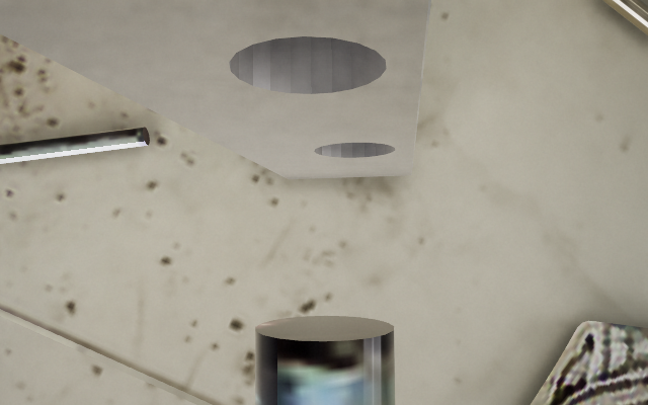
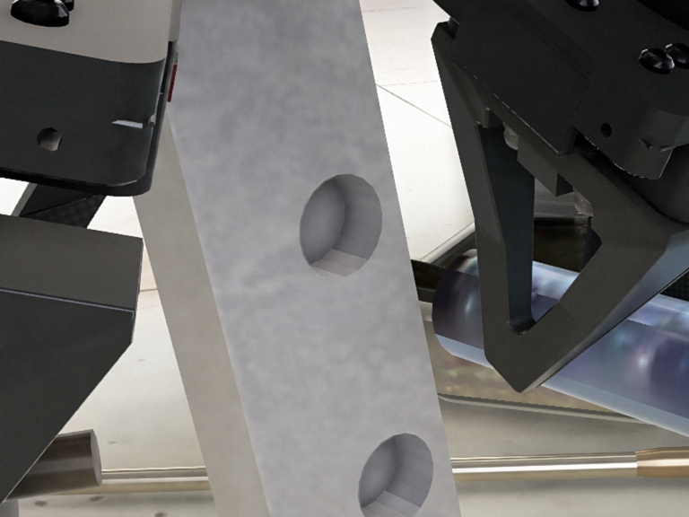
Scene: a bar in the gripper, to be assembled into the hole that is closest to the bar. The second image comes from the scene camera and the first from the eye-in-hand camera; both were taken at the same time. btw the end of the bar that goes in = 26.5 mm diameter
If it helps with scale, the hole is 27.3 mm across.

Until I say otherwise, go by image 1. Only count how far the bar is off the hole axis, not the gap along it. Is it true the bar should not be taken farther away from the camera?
Yes
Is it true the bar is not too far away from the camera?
No
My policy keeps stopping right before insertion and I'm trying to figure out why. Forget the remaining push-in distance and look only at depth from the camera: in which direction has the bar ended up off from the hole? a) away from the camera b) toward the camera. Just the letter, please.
a
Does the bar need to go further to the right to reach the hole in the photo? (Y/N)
N
